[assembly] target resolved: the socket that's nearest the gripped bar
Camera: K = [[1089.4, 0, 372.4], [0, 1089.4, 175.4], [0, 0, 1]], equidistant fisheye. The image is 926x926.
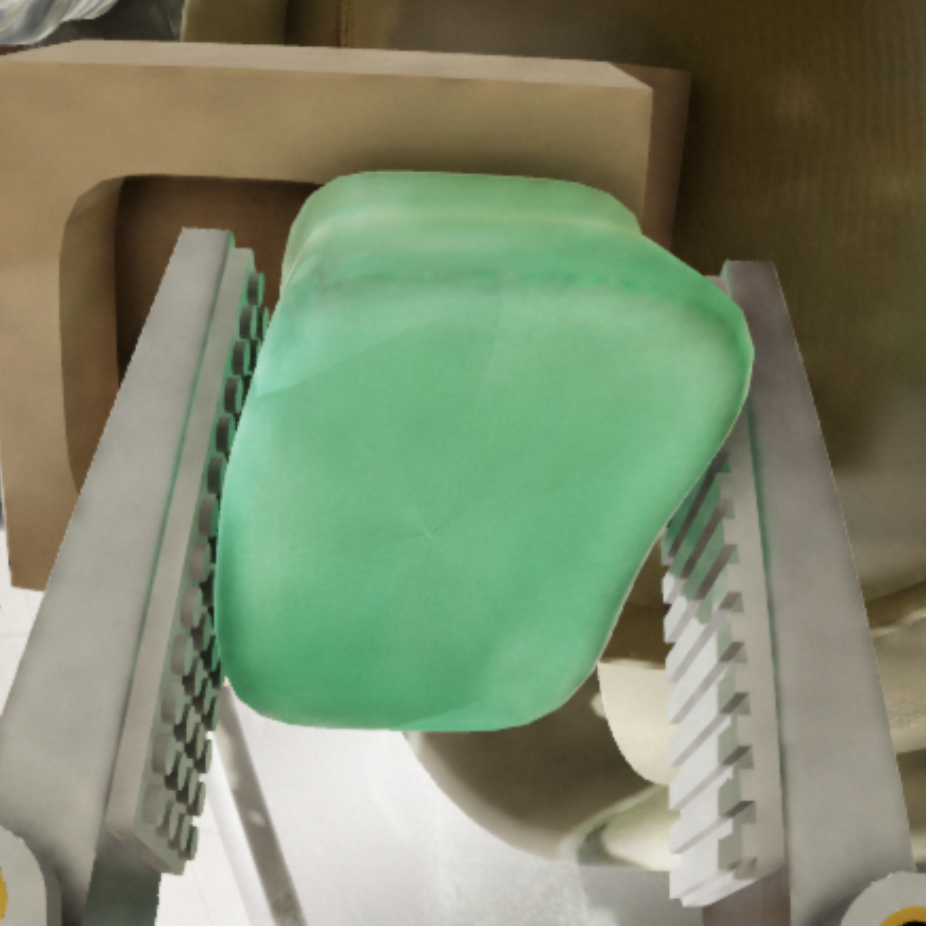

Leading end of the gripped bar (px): (457, 380)
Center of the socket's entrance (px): (224, 374)
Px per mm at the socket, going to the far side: 7.7
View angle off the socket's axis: 24.1°
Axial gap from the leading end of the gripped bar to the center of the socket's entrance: 0.0037 m
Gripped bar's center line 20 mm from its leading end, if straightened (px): (458, 455)
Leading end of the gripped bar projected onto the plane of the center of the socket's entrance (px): (457, 368)

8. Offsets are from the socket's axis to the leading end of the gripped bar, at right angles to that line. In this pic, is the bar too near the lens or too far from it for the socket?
Too near

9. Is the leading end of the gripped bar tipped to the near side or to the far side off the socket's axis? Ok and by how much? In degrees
Far side, 5.3°

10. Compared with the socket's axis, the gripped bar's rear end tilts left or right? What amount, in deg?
Left, 1.3°
